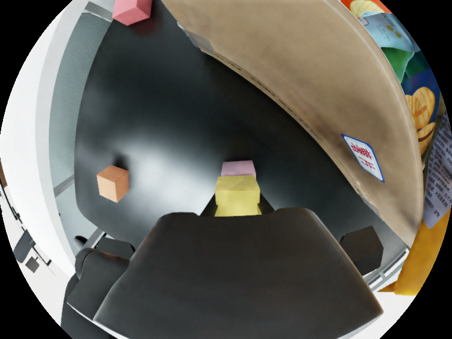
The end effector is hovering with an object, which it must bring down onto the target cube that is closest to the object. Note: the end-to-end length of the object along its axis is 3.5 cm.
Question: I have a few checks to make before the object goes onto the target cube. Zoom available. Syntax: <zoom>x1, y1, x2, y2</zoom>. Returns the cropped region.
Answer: <zoom>190, 140, 290, 240</zoom>
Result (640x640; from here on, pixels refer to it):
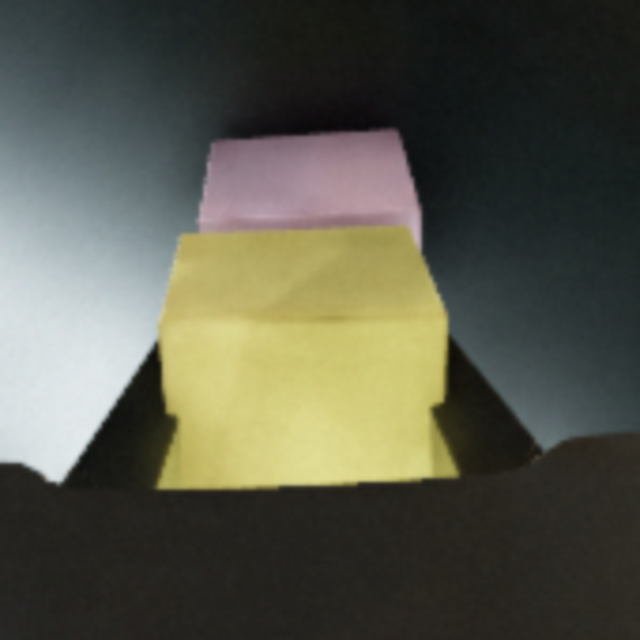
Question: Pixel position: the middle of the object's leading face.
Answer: (298, 331)
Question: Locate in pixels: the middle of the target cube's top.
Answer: (315, 312)
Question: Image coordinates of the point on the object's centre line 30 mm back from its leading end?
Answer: (304, 424)
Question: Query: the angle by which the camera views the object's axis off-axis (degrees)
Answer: 24°
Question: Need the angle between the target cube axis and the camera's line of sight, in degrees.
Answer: 31°
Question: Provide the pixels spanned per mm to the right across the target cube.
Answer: 6.2
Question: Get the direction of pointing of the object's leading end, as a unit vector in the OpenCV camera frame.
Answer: [0.04, -0.27, 0.96]
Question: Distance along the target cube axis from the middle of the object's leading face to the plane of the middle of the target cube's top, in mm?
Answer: 5.1 mm
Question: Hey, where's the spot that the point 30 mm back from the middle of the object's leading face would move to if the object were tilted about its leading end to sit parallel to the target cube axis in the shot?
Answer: (302, 452)
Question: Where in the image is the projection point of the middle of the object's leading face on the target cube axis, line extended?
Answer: (316, 328)
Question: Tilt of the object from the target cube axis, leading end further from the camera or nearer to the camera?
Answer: further
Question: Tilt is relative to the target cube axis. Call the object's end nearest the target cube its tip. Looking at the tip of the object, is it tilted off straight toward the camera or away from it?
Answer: Away
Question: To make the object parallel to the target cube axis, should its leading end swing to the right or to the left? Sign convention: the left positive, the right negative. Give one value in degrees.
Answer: -1
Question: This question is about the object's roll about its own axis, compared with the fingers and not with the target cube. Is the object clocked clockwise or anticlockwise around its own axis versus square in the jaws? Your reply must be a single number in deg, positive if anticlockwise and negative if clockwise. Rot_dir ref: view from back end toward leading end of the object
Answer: 0
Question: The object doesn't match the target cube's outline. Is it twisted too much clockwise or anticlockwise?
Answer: clockwise
